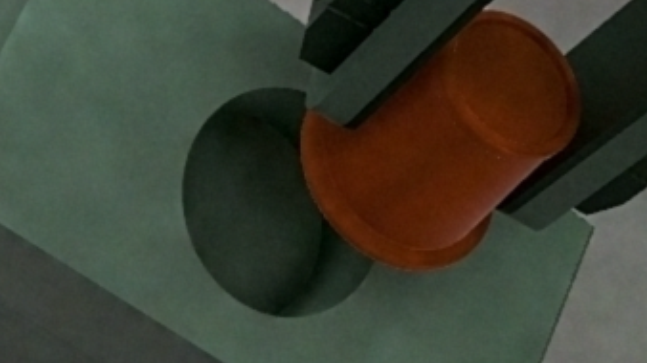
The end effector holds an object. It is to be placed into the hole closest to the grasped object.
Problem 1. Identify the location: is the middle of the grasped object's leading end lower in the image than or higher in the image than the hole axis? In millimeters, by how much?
0.1 mm higher

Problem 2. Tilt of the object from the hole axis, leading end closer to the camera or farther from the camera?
Closer

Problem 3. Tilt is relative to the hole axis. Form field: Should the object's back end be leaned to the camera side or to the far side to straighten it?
The back end should be leaned 4.3° to the camera side.

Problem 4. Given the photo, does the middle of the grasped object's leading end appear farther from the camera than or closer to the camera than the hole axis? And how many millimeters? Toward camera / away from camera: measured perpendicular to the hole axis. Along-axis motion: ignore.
15.3 mm farther

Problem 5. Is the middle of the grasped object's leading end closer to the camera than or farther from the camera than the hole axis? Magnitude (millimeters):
15.3 mm farther

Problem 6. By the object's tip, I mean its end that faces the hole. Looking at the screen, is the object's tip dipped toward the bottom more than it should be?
Yes

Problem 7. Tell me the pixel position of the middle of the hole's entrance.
(286, 201)

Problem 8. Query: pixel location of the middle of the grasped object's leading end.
(394, 171)

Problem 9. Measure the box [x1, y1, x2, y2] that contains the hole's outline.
[182, 87, 384, 317]

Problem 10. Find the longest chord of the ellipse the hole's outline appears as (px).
233

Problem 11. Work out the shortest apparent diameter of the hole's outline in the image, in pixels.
199

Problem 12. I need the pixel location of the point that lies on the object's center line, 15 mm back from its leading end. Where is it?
(453, 126)

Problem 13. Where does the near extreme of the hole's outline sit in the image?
(186, 227)

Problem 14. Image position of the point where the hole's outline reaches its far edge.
(380, 176)

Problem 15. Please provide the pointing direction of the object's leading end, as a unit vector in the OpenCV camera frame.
[-0.38, 0.41, 0.83]

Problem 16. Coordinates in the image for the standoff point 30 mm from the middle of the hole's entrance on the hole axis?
(407, 169)

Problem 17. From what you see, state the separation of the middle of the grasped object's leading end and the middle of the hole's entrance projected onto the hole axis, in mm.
5.4

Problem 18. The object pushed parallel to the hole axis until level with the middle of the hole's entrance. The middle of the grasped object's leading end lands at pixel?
(373, 177)
